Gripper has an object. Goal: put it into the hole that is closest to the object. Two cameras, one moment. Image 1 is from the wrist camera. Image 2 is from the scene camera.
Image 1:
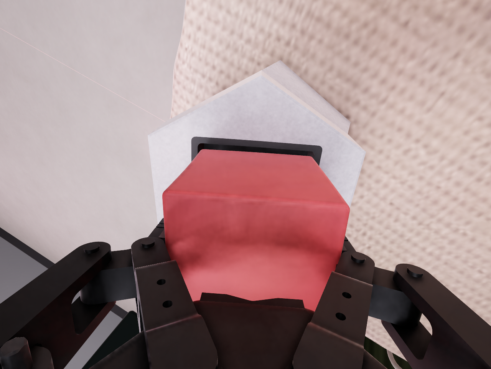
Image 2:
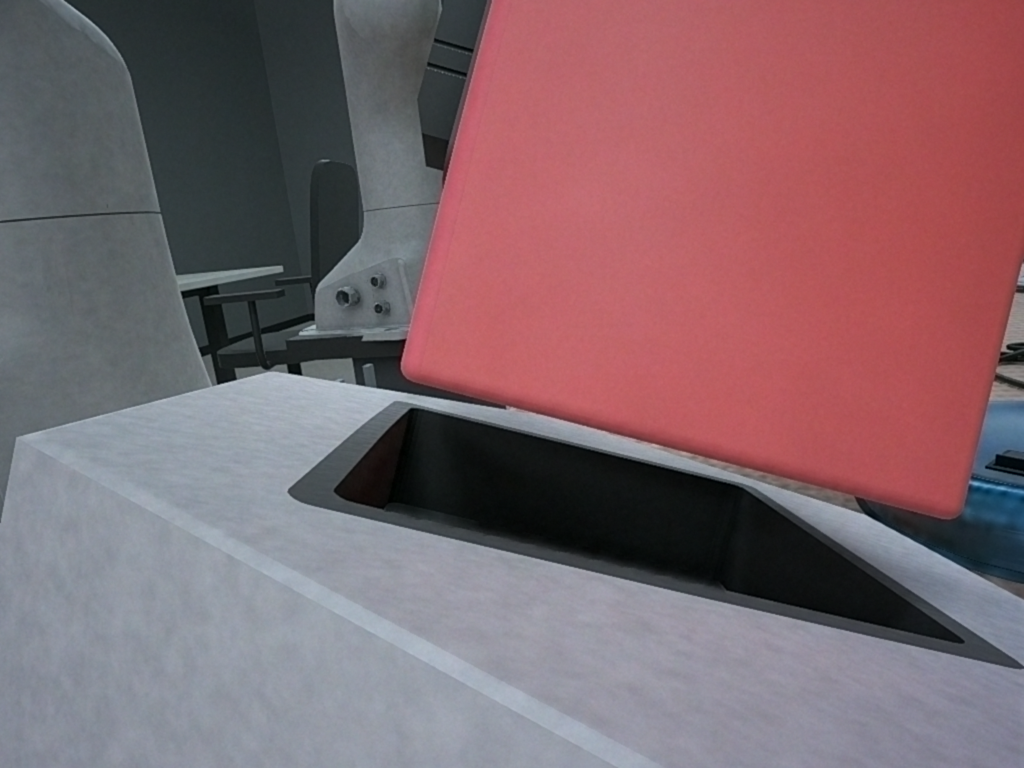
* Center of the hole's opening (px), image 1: (251, 198)
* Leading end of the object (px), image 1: (252, 203)
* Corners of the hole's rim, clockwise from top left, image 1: (196, 142), (315, 151), (297, 245), (199, 236)
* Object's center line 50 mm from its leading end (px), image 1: (250, 246)
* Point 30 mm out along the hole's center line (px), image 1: (249, 223)
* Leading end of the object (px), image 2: (621, 433)
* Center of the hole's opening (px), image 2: (605, 489)
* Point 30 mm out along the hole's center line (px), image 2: (651, 314)
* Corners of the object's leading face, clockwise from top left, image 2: (391, 378), (428, 382), (738, 462), (969, 527)
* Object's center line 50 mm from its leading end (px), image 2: (694, 148)
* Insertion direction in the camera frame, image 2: [-0.24, 0.97, 0.09]
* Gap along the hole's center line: 9 mm
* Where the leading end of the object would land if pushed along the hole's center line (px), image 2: (607, 487)
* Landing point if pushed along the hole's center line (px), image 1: (252, 196)

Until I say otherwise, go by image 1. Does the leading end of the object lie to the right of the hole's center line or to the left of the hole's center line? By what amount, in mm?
Right, 1 mm

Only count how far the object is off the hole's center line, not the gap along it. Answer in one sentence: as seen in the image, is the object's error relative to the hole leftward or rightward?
Its error is rightward.

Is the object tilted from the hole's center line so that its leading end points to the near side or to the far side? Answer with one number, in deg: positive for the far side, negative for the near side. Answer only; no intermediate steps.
6

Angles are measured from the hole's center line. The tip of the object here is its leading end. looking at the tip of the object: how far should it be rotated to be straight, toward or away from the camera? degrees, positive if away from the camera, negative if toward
-6°

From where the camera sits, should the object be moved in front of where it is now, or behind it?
behind

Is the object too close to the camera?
Yes.

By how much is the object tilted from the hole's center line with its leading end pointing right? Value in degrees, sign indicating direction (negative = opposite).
-1

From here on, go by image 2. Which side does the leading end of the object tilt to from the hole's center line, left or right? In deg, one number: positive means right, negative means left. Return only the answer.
1

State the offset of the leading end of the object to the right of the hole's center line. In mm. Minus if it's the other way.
0
